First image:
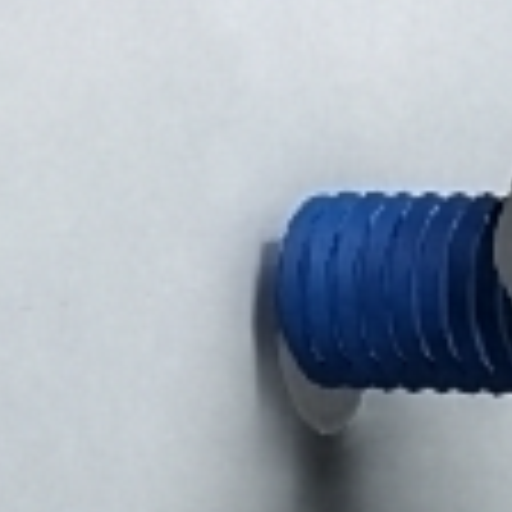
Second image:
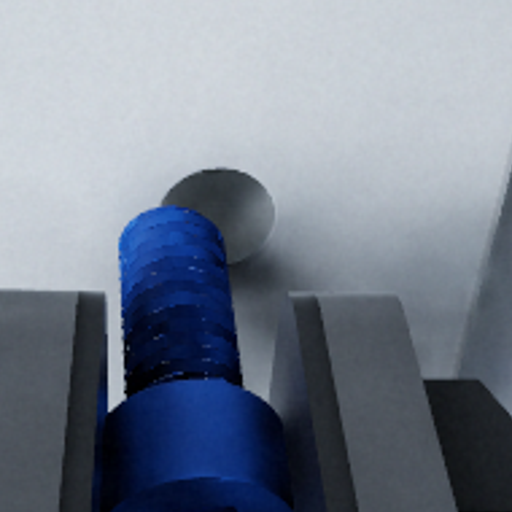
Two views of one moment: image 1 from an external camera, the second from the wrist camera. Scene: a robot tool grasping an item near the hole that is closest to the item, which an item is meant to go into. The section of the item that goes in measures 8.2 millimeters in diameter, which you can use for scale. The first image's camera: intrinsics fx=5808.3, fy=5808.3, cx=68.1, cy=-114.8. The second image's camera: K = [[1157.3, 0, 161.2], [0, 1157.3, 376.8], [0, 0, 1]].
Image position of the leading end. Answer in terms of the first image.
(324, 289)

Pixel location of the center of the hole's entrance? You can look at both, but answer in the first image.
(327, 324)

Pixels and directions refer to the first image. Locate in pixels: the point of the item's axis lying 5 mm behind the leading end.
(430, 292)

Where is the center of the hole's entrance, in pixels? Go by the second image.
(216, 219)

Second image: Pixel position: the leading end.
(171, 244)

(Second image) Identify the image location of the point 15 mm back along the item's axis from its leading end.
(183, 385)

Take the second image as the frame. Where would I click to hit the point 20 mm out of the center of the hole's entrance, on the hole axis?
(240, 392)

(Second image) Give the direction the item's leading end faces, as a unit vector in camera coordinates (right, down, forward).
[-0.05, -0.73, 0.69]

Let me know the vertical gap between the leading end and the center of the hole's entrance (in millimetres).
2 mm

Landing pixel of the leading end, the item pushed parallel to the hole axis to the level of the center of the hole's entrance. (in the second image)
(170, 232)

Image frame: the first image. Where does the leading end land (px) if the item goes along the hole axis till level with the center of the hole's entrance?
(288, 291)

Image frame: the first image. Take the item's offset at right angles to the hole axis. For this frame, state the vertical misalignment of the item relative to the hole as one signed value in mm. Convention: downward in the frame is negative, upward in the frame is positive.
+1 mm

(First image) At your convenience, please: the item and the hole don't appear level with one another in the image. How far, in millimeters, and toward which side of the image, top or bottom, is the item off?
Toward the top, 1 mm

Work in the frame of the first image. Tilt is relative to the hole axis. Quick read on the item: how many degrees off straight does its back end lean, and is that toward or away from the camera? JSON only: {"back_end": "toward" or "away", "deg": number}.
{"back_end": "toward", "deg": 3}

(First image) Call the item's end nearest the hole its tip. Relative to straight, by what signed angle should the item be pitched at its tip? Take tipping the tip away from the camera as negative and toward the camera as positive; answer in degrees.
+3°

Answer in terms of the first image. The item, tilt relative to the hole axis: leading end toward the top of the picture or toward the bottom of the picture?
Up

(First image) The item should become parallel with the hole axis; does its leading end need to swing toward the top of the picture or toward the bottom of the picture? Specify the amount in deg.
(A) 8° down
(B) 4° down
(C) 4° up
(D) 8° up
B

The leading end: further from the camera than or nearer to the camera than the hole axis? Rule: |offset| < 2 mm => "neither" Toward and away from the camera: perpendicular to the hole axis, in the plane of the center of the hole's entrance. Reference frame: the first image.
Nearer

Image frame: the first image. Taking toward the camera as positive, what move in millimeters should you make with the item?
-4 mm

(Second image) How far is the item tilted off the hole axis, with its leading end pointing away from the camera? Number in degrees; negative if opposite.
-5

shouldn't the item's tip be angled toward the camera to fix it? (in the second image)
no
